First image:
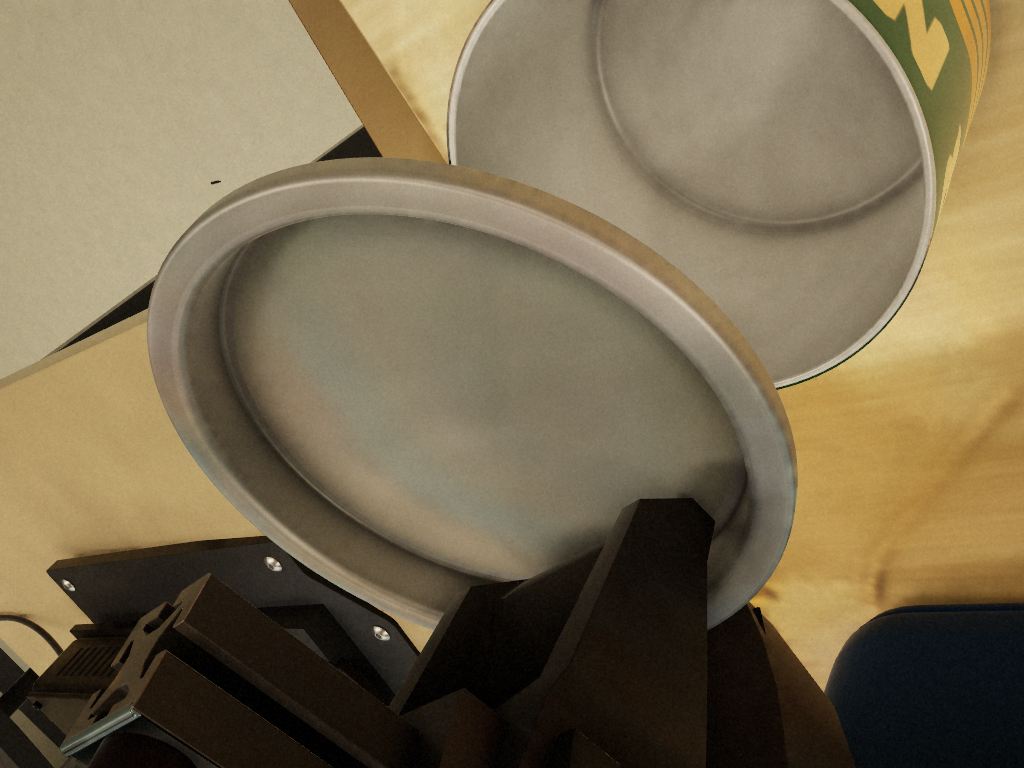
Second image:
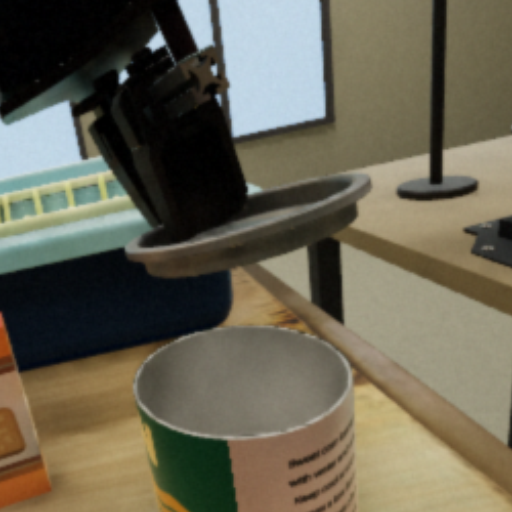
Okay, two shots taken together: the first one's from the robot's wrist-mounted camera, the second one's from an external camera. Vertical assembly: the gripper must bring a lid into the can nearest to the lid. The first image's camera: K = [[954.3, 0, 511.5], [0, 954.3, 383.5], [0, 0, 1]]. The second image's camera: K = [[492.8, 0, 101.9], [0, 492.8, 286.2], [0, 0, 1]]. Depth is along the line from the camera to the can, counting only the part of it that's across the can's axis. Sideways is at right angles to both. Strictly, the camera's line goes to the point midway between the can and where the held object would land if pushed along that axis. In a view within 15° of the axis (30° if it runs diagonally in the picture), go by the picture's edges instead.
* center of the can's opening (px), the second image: (236, 371)
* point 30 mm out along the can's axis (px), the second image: (224, 281)
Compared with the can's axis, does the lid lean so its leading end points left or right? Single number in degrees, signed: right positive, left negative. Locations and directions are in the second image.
8
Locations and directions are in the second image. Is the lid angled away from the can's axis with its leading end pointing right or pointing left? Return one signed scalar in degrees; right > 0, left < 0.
8
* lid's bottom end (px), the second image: (245, 240)
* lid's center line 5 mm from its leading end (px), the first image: (462, 439)
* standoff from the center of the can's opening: 39.9 mm
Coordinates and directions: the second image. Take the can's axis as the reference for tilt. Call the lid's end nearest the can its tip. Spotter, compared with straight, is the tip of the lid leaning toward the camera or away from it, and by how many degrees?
Toward the camera, 6°
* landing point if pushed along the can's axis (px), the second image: (259, 363)
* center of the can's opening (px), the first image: (664, 194)
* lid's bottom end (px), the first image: (477, 406)
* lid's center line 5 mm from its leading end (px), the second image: (241, 224)
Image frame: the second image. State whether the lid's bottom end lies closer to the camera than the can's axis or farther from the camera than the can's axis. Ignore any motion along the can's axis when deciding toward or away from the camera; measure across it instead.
farther
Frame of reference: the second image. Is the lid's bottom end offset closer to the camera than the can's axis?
no
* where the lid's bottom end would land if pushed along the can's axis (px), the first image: (620, 225)
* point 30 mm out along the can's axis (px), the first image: (566, 323)
